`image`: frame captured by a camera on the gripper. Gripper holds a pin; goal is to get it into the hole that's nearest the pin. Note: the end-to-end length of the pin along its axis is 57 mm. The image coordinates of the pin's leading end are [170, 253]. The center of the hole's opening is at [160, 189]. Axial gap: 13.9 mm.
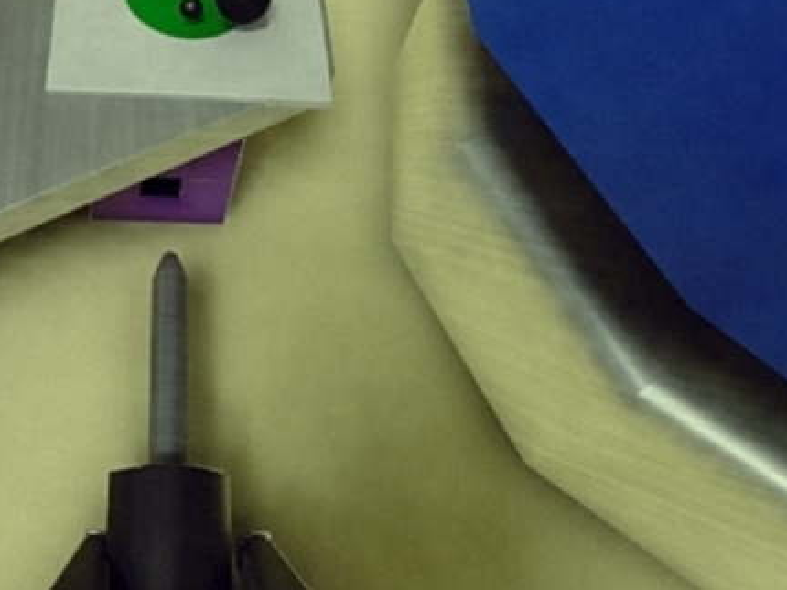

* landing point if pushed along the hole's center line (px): [171, 168]
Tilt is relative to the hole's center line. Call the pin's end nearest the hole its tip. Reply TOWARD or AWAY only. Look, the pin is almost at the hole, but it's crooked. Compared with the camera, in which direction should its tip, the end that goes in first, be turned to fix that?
AWAY
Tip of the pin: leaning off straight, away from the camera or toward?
Toward
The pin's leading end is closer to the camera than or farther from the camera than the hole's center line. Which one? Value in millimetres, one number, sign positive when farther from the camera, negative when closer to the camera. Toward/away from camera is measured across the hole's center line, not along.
-6
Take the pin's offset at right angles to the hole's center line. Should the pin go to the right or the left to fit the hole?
It should go to the left.
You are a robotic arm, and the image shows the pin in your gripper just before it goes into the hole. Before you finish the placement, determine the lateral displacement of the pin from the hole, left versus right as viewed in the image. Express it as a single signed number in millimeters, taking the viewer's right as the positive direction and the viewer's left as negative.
+2 mm
